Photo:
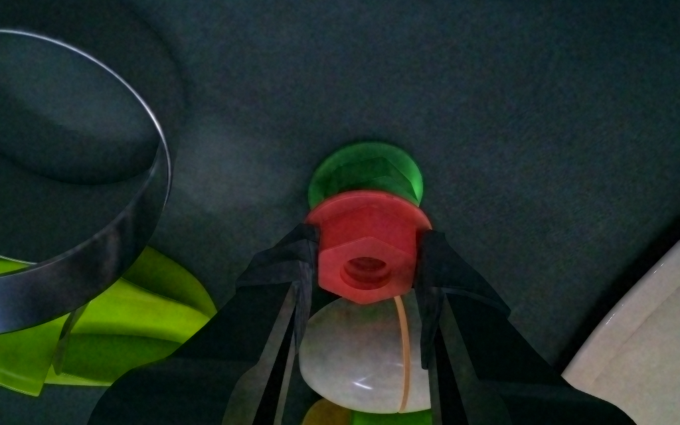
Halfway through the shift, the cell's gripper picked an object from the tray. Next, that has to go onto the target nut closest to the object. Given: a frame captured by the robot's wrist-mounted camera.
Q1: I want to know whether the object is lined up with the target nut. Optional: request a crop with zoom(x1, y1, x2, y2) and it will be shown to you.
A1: zoom(270, 110, 460, 300)
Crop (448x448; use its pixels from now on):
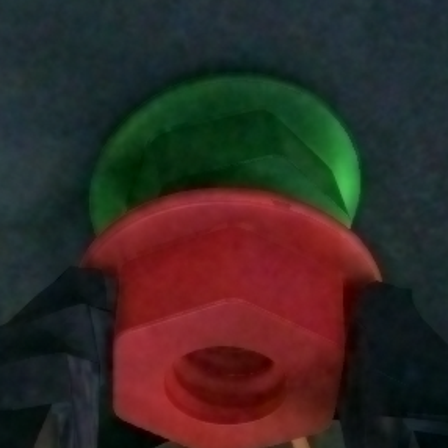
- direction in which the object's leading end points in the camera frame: [0.06, -0.71, 0.70]
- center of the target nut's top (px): x=241, y=250
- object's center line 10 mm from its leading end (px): x=226, y=363
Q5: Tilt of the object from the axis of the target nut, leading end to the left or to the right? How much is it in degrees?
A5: right, 11.7°
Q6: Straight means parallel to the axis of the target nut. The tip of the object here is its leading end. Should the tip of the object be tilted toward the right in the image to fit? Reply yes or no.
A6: no
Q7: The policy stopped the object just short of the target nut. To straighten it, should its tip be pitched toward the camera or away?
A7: Its tip should be pitched away from the camera.
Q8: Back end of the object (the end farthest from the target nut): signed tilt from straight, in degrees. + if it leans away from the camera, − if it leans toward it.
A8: 7.6°
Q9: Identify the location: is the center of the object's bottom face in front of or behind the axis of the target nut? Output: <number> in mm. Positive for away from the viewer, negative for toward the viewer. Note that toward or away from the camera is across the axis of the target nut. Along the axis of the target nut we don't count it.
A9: -1.5
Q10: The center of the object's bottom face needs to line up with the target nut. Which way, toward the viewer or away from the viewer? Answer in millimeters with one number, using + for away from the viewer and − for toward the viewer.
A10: 1.5
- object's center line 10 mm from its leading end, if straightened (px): x=242, y=351
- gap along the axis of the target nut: 9.3 mm
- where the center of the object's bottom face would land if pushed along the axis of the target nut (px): x=216, y=246
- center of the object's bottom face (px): x=228, y=294
